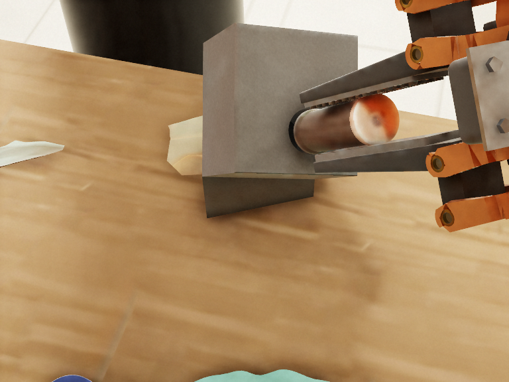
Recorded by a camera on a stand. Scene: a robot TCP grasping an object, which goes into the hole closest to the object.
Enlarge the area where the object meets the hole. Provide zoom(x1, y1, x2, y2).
zoom(250, 50, 420, 220)
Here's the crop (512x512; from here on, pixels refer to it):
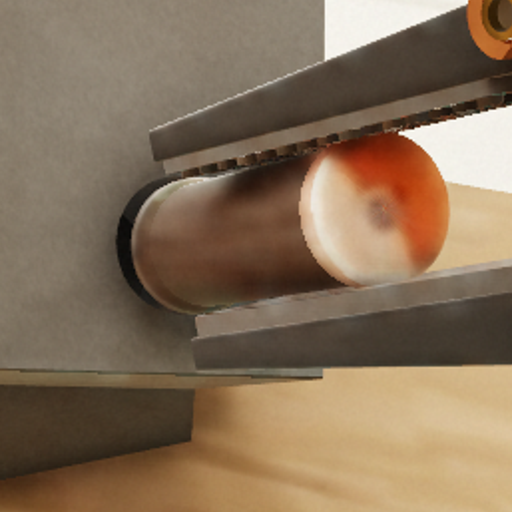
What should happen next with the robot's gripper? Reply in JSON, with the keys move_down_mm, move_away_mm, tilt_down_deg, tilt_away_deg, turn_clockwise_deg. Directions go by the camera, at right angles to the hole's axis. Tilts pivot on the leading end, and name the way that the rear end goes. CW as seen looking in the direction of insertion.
{"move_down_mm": -0.7, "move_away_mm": 1.4, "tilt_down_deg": 0, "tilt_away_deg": 1, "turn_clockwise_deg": 0}
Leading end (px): (190, 247)
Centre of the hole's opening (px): (179, 245)
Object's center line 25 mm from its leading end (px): (265, 232)
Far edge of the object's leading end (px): (249, 235)
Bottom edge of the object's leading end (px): (203, 313)
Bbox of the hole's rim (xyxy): [116, 176, 240, 314]
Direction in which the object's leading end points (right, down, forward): [-0.36, 0.01, 0.93]
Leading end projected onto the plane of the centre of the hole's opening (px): (172, 251)
